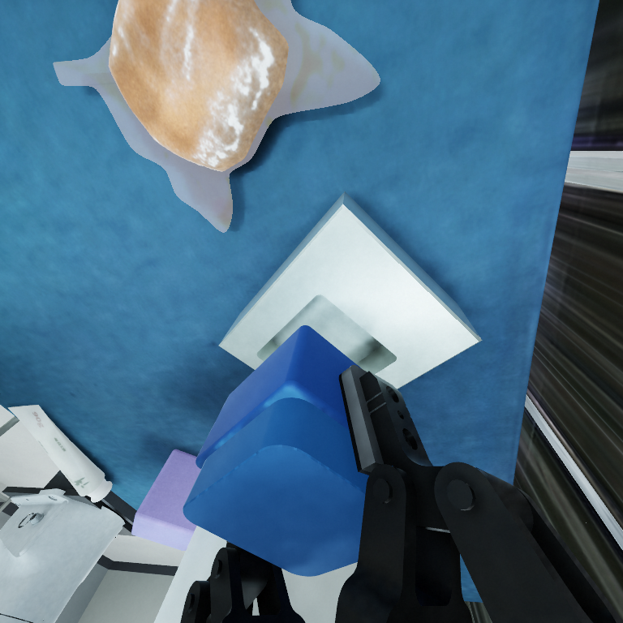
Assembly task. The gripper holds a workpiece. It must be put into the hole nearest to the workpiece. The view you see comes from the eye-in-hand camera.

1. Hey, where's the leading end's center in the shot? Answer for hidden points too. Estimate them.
(311, 399)
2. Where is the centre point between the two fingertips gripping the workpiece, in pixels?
(305, 419)
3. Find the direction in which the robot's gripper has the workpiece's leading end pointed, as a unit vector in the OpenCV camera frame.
[0.10, -0.46, 0.88]
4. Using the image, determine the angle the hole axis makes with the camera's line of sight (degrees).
42.0
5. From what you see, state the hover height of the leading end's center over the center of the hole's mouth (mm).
39.9
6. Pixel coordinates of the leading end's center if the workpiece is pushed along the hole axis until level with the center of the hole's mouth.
(319, 349)
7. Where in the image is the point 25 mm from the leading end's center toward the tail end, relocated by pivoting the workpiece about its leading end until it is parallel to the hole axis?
(304, 446)
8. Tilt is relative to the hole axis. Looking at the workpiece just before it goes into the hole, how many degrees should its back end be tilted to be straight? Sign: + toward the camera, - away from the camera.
-4.8°
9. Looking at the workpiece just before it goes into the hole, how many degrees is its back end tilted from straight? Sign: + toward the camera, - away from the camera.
+4.8°
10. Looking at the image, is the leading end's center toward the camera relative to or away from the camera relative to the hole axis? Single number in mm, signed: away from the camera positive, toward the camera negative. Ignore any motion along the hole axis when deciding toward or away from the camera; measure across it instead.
-5.6
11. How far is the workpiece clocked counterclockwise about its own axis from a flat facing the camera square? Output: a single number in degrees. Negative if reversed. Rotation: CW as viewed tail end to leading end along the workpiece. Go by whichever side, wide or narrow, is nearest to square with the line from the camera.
-35.7
